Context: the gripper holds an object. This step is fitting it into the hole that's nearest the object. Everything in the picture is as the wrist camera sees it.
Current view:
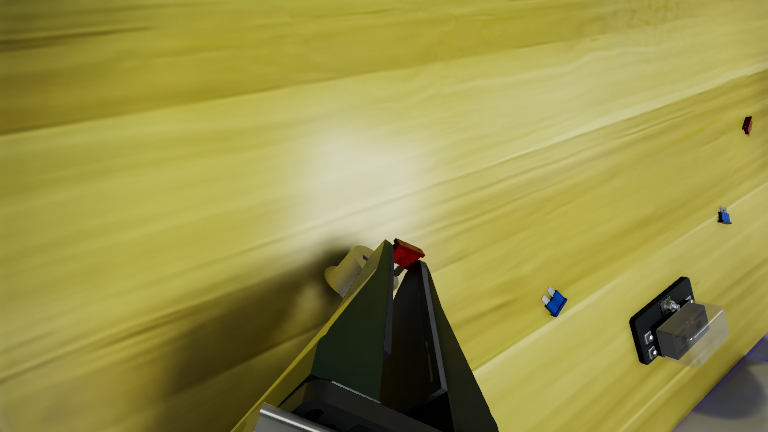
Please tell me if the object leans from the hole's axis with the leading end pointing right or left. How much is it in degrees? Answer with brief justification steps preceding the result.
Leading end at (387, 273)
10 mm back along its center line: (399, 260)
If it were straight, that would be at (400, 260)
The difference has a component of 0.5 px left
At about 1.99 px/mm, that's 0.5 / 1.99 = 0.3 mm
Its tail end leans asin(0.3 / 10) = 2° that way, so its leading end points right
So: right, 2°

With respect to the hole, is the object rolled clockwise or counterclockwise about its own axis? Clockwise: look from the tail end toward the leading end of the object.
counterclockwise

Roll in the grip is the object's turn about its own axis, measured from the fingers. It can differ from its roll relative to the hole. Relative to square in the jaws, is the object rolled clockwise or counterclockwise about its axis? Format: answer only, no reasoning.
counterclockwise

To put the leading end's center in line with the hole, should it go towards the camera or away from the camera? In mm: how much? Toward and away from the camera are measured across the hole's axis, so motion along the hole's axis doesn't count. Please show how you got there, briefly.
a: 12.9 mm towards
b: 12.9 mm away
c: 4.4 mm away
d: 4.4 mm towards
Leading end at (387, 273), hole at (376, 265)
Gap along the axis ≈ 6.2 mm
Pushed straight in, it lands at (380, 281)
Its miss has a component of 9.4 px towards the camera
Scale that way ≈ 0.73 px/mm
Offset = 9.4 / 0.73 = 12.9 mm
So: b
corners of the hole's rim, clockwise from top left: (362, 254), (389, 272), (390, 276), (363, 258)
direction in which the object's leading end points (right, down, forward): [-0.60, 0.75, 0.29]
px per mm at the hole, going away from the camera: 0.7
